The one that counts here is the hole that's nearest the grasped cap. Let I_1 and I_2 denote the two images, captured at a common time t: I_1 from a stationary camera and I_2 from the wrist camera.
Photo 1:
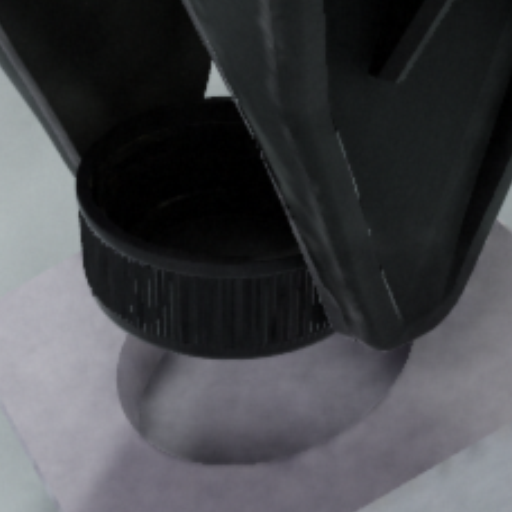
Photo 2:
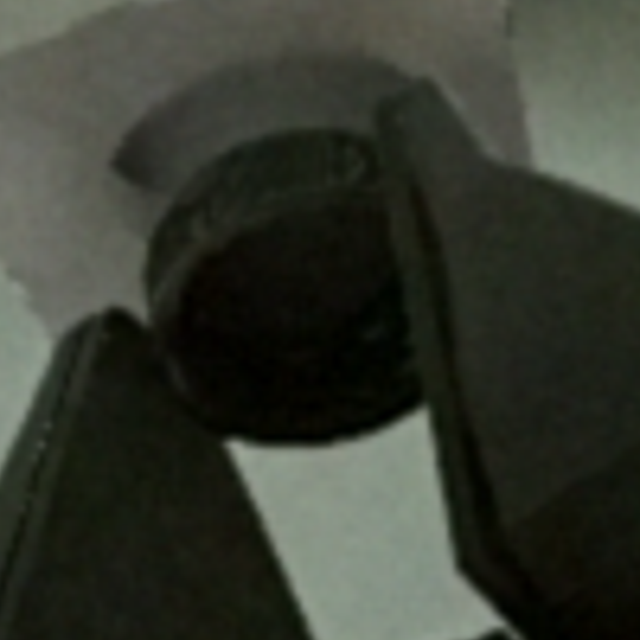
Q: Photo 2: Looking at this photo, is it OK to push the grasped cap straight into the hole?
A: Not yet. Tilt the grasped cap's rear end 19 deg to the far side, pivoting on its leading end. Then guide it straight in.
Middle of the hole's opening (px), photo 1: x=261, y=344
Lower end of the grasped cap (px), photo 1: x=230, y=277
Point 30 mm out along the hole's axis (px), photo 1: x=172, y=133
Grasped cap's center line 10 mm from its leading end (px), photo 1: x=230, y=194
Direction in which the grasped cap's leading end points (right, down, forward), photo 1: [0.08, 0.79, 0.60]
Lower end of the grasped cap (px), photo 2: x=297, y=245
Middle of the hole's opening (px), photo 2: x=269, y=159
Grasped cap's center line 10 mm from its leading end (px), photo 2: x=317, y=312
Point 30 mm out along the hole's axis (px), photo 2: x=352, y=420
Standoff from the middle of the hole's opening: 10 mm
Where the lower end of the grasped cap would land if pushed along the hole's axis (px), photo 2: x=270, y=160
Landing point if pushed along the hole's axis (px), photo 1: x=259, y=345
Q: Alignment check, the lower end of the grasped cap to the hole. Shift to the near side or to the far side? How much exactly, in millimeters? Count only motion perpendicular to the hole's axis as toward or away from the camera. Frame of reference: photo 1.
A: 0 mm
